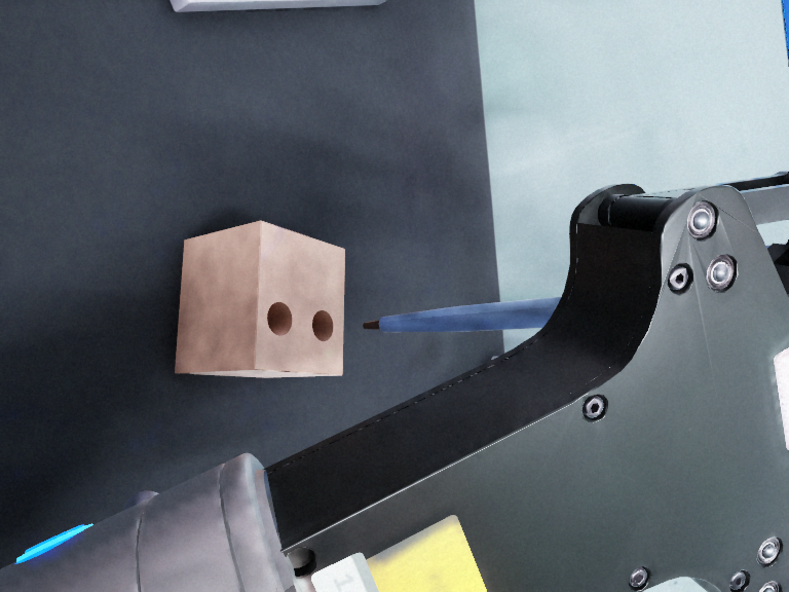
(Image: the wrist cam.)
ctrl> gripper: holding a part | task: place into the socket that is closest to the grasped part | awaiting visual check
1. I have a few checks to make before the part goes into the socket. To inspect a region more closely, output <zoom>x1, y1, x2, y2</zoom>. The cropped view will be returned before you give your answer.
<zoom>260, 260, 420, 420</zoom>
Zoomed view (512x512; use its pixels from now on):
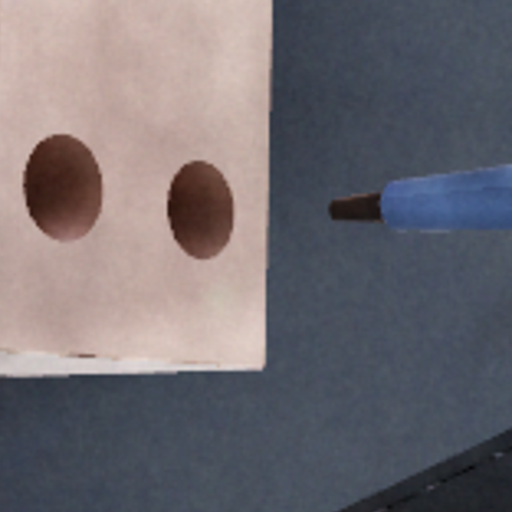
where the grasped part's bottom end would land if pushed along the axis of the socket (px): (215, 221)
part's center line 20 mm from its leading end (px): (475, 200)
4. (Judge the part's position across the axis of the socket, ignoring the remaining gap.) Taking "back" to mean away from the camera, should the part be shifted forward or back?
forward
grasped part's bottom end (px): (335, 210)
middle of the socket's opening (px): (201, 210)
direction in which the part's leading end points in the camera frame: [-0.81, 0.09, 0.58]
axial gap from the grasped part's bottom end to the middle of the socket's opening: 19 mm
